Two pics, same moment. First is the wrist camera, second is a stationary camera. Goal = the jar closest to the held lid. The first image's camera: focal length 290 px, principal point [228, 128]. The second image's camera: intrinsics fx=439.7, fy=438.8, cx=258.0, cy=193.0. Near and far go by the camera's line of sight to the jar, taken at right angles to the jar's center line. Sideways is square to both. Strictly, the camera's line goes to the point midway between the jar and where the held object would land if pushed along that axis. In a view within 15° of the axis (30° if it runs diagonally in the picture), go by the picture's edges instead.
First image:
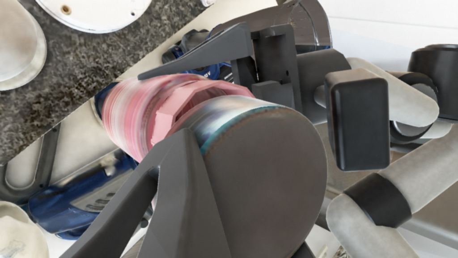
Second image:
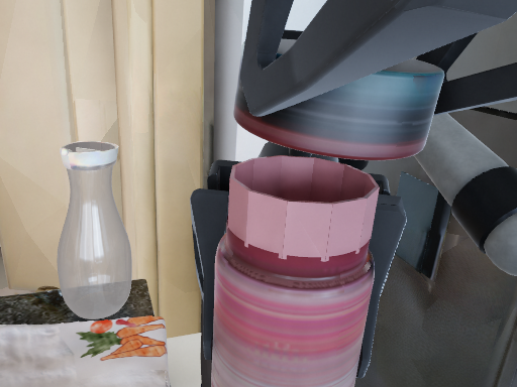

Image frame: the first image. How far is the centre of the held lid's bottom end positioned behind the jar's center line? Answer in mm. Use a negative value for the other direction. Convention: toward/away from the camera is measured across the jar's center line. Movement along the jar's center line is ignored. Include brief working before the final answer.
The first image: leading end at [226, 173], jar at [223, 140]
The second image: leading end at [326, 128], jar at [302, 175]
Let g be the gap along the axis, d the offset away from the first image's camera, and s the offset downward in the first image
s ≈ 13.3 mm
In the first image it looks 5.2 mm out along the axis: 0.56 g + 0.82 d - 0.07 s = 5.2
In the second image it looks 17.0 mm out along the axis: 0.95 g + 0.24 d - 0.17 s = 17.0
Solving: g = 22.2 mm, d = -7.7 mm
So: -7.7
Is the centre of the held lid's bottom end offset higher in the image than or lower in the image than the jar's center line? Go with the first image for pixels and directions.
Lower
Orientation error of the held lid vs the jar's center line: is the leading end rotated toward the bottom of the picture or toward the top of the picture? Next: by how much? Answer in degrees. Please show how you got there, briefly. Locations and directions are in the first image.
Leading end at [226, 173]
20 mm back along its center line: [254, 193]
If it were straight, that would be at [257, 188]
The difference has a component of 5.3 px toward the bottom of the picture
At about 2.87 px/mm, that's 5.3 / 2.87 = 1.8 mm
Its back end leans asin(1.8 / 20) = 5° that way, so its leading end points toward the top of the picture
So: Up, 5°
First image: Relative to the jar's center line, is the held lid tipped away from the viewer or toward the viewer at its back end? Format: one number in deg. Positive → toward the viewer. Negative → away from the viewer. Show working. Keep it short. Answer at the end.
If it were straight, the held lid would be seen about 37° from end-on
It's seen about 37° from end-on
Its back end leans 37 - 37 = 0°
So: 0
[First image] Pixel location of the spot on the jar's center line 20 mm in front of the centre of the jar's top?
[248, 148]
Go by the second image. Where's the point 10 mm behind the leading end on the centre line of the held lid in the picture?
[332, 99]
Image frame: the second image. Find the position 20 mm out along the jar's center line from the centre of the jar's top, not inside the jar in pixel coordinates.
[308, 125]
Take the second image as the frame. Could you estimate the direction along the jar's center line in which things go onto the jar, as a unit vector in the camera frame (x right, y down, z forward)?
[-0.07, 0.94, 0.35]
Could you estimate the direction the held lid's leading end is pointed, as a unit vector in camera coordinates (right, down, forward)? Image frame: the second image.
[-0.13, 0.90, 0.41]
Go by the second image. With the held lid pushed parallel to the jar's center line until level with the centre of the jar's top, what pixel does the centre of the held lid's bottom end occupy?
[318, 188]
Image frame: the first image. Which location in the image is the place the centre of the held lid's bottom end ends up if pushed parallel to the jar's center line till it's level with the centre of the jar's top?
[201, 161]
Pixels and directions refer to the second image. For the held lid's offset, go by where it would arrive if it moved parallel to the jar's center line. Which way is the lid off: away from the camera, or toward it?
toward
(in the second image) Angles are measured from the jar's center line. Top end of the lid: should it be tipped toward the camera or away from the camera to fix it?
away
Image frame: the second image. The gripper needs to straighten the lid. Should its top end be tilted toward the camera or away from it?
away
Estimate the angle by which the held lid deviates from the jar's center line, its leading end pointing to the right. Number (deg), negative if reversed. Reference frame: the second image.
-4
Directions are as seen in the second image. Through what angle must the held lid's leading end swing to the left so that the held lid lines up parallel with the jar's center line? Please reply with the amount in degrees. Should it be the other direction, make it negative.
-4
